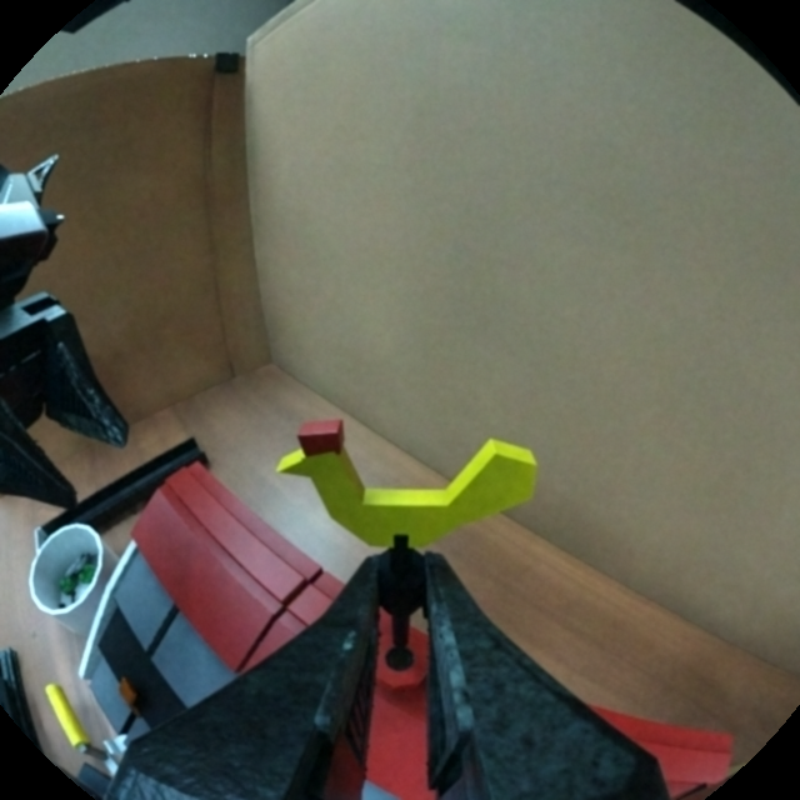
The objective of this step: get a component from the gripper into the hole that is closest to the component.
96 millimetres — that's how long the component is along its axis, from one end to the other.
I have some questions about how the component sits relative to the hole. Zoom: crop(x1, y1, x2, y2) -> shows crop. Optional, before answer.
crop(350, 590, 480, 720)
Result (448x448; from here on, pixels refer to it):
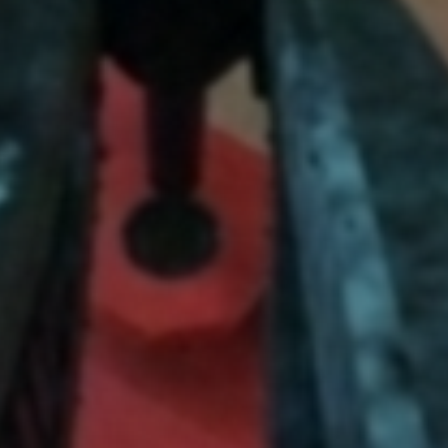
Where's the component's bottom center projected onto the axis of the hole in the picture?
[171, 231]
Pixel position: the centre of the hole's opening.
[170, 236]
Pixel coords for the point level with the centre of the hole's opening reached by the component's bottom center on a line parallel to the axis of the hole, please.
[173, 199]
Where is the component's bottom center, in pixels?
[174, 194]
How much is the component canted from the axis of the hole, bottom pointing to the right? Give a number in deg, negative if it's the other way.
1
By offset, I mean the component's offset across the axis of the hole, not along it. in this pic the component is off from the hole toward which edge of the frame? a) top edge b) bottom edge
a
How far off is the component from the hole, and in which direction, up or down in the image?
4.4 mm up
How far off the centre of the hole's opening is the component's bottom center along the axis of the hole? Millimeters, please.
Unclear when looking along the axis: about 0 to 11 mm. A look from the side would settle it.
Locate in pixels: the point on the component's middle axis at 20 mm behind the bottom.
[174, 118]
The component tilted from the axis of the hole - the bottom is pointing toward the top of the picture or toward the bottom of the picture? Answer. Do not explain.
down
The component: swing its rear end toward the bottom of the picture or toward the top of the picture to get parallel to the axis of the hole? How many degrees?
8° down
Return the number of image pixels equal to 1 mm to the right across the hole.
9.4
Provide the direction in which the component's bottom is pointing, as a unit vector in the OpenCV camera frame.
[0.00, 0.89, 0.45]
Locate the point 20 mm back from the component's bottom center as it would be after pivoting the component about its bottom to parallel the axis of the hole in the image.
[178, 144]
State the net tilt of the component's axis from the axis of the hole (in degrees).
8
